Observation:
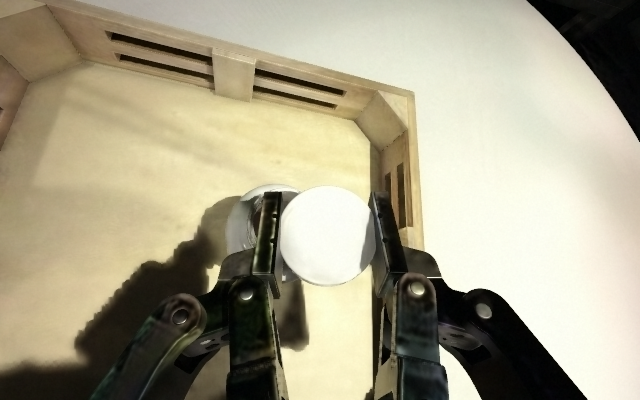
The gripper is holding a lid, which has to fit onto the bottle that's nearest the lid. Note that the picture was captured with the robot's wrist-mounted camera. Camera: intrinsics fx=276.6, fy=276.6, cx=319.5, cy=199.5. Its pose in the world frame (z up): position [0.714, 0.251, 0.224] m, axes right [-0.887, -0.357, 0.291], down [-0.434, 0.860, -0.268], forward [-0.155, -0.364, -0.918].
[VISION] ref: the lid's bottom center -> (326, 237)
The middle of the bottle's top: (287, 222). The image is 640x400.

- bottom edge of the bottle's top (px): (286, 260)
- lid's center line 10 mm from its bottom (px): (327, 232)
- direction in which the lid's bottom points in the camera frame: [-0.02, 0.32, 0.95]
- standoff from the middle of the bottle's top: 14.2 mm
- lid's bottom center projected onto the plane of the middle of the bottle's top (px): (317, 242)
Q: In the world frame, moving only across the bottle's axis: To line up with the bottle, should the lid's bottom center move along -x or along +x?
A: +x
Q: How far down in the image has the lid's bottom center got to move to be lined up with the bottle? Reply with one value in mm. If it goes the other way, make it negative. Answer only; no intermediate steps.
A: -8.5
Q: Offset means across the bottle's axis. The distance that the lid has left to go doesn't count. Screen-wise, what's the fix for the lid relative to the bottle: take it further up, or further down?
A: Take it further up on the screen.
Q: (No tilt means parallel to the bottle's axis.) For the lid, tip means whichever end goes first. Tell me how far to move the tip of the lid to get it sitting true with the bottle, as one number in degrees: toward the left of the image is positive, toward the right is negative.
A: 16°
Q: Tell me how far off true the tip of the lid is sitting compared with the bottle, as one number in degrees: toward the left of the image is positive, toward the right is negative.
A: -16°
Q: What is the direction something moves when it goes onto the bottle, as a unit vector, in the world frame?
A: [0.00, 0.00, -1.00]
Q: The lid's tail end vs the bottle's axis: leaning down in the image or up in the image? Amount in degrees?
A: up, 2°
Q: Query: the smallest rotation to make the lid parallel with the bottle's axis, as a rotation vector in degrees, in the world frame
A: [4, -16, 0]
